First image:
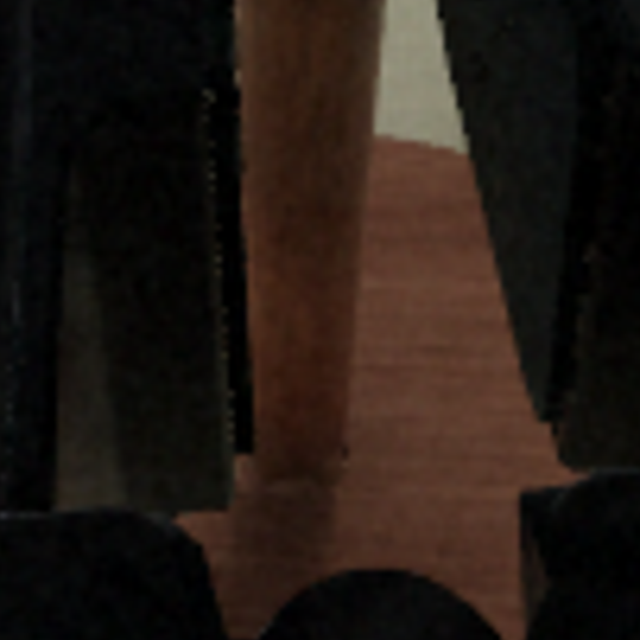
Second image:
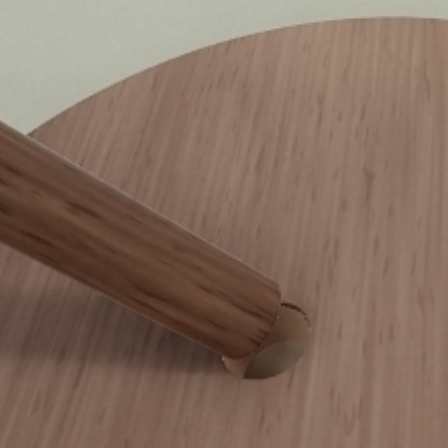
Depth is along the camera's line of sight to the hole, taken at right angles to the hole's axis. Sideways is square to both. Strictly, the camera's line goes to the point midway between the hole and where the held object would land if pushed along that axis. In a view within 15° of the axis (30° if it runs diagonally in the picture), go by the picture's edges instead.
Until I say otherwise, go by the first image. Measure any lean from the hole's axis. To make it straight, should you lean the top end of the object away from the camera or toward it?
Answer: away
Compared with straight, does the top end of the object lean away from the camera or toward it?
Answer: toward
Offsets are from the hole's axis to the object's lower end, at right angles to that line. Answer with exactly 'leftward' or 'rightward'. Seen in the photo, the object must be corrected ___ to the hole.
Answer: leftward
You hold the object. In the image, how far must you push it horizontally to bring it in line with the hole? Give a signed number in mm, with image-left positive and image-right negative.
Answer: +1 mm
